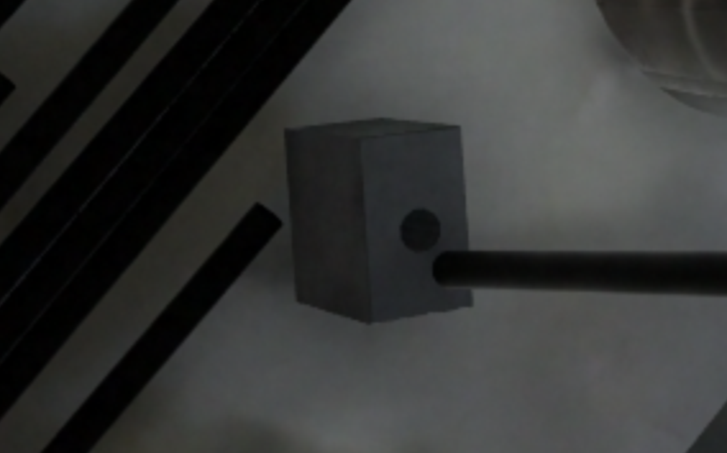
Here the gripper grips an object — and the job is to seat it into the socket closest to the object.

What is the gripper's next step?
Tilt the object's back end 6 degrees toward the bottom of the picture, pivoting on its leading end. Shift the object 4 mm toward the top of the picture and 4 mm toward the viewer. Then slide it straight in.
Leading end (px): x=449, y=269
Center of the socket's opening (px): x=420, y=230
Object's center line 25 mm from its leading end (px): x=561, y=271
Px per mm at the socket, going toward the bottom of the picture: 9.1
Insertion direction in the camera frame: [-0.56, 0.02, 0.83]
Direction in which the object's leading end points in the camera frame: [-0.59, 0.11, 0.80]
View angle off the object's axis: 27 degrees

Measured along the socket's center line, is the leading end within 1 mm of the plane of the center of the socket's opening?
Yes
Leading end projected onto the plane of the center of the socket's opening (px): x=448, y=269
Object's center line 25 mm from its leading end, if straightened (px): x=553, y=293
